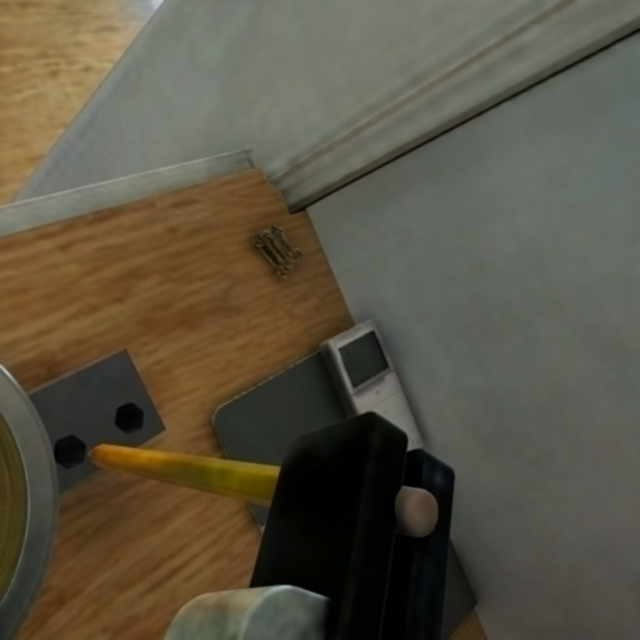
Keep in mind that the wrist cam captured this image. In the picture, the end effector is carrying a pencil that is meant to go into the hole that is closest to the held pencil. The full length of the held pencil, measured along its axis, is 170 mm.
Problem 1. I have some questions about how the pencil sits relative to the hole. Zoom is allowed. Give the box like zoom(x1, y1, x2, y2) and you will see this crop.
zoom(0, 390, 150, 540)
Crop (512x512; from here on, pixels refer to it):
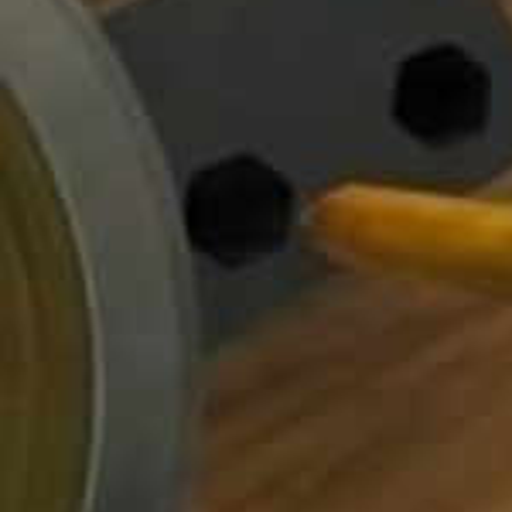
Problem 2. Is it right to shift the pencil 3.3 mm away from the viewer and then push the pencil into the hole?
No. Tilt the pencil's tail end 3.7° toward the top of the picture and 4.1° away from the viewer, pivoting on its leading end. Then make that move, and guide it straight in.
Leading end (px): [299, 215]
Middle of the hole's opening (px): [238, 211]
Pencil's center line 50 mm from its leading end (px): [462, 243]
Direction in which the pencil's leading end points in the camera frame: [-0.57, 0.12, 0.81]
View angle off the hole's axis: 17.7°
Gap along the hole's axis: 29.4 mm
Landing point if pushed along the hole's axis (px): [208, 221]
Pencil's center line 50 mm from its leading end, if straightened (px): [502, 201]
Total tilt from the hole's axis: 5.5°
